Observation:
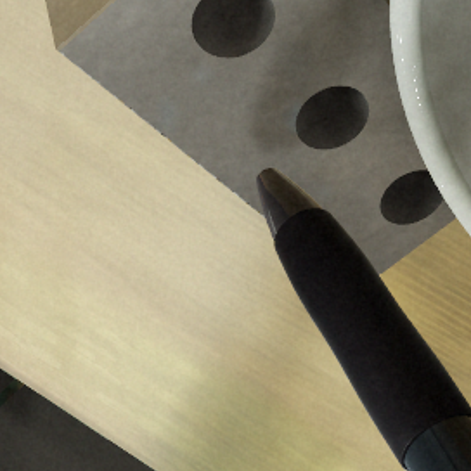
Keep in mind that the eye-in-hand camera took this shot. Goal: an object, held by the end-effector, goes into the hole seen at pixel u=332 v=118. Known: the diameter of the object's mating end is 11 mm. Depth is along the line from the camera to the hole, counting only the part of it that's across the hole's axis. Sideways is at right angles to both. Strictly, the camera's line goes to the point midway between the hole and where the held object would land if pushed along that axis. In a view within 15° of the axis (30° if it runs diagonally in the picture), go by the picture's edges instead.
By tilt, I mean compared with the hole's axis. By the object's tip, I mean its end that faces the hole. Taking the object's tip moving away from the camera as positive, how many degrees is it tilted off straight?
-4°
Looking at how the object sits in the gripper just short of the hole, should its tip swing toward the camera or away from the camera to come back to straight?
Its tip should swing 4° away from the camera.
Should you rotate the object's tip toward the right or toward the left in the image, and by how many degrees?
Toward the right, 6°
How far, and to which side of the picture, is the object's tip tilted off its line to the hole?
6° to the left
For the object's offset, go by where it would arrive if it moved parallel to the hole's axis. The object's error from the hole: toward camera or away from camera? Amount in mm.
Away from camera, 1 mm.
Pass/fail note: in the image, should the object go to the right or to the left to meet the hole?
To the right
